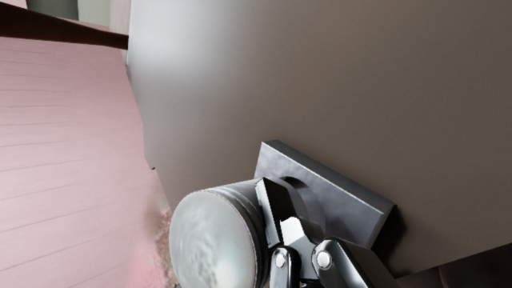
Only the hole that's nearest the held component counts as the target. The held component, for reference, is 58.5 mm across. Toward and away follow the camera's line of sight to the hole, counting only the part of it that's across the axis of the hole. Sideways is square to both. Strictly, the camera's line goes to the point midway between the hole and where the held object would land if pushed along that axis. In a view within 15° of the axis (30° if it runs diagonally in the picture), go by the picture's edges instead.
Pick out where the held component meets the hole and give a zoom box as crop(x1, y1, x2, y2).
crop(110, 8, 390, 288)
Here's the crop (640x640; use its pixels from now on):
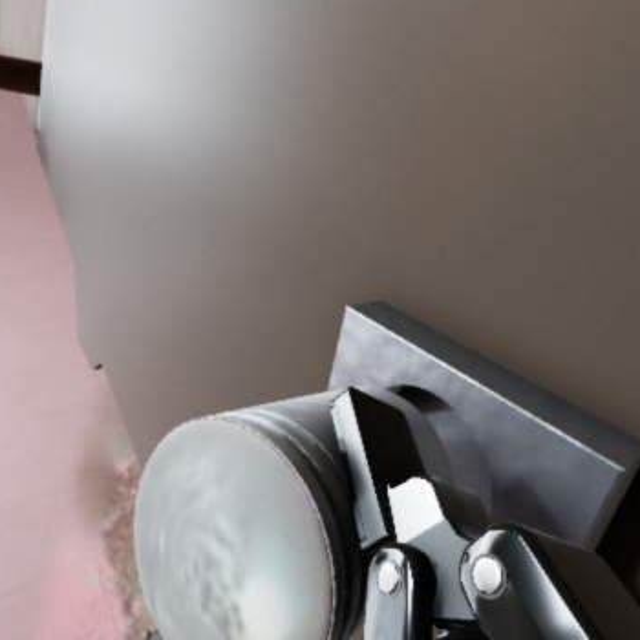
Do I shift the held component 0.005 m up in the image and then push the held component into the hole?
Not yet. That move goes the wrong way. Tilt the held component's tail end 18° away from the camera, pivoting on its leading end. Shift the held component 0.005 m down in the image. Then guide it straight in.
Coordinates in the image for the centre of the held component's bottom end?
(368, 474)
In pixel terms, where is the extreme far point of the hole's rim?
(368, 490)
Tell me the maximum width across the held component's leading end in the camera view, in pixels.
187
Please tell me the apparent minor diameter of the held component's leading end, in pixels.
150
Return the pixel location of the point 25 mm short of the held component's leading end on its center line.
(327, 496)
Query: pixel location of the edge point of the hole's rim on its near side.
(475, 437)
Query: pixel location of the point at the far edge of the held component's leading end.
(307, 507)
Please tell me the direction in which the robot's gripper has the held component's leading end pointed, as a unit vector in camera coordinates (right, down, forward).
[0.54, 0.03, 0.84]
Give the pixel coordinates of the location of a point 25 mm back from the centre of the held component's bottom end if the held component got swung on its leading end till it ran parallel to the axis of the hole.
(310, 502)
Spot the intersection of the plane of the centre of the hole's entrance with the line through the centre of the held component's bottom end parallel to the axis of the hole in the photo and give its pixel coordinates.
(410, 454)
